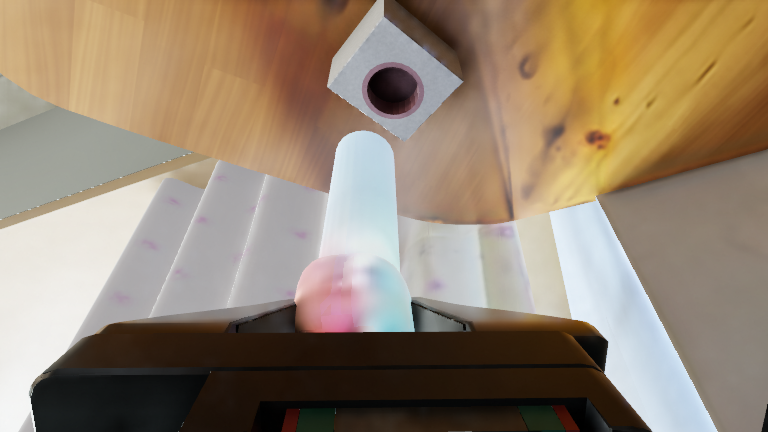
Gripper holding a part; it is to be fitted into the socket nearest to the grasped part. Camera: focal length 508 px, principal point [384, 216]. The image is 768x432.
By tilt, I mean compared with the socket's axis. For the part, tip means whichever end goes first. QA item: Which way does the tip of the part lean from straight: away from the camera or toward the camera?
The tip leans 6° away from the camera.
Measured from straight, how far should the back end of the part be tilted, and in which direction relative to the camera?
6°, away from the camera
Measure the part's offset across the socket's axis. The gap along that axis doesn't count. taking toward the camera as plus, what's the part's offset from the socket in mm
-3 mm
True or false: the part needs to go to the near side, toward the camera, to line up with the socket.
True
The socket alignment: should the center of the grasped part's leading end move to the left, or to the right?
Right
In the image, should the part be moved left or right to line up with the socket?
Right
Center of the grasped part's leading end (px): [365, 156]
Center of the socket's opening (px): [393, 91]
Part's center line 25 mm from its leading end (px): [362, 186]
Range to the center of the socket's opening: 25.6 cm
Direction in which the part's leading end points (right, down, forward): [0.00, -0.55, 0.83]
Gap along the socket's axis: 0.053 m
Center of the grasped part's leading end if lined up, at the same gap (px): [394, 149]
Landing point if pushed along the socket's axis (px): [368, 97]
